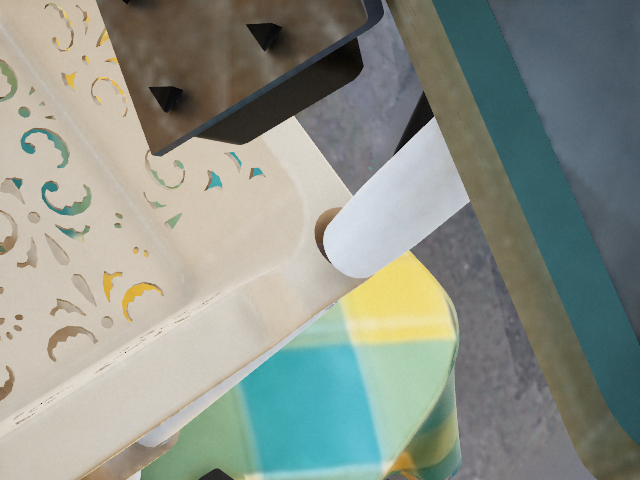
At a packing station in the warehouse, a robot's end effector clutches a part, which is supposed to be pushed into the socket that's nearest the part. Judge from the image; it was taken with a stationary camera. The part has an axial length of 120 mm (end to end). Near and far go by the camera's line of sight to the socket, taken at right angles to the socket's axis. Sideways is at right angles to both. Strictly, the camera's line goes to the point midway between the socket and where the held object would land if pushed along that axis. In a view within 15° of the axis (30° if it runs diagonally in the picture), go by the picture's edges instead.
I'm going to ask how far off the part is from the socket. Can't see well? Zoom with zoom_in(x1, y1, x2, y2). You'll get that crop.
zoom_in(230, 120, 490, 380)
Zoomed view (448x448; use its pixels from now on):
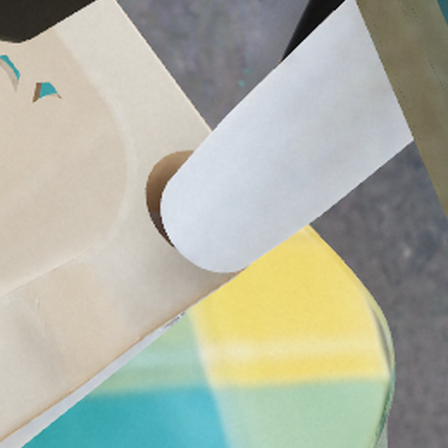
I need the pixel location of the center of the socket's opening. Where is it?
x=200, y=206
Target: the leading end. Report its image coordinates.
x=212, y=220
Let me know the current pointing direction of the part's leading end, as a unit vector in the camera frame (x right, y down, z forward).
[-0.43, 0.40, 0.81]
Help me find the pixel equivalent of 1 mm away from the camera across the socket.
5.9
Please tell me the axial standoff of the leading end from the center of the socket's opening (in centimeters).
0.8
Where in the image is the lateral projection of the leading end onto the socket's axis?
x=228, y=181
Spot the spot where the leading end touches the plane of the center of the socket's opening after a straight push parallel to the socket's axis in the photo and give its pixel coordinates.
x=184, y=244
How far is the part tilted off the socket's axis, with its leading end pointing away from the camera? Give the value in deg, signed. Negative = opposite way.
1
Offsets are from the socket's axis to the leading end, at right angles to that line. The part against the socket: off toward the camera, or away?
toward the camera
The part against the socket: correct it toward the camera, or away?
away
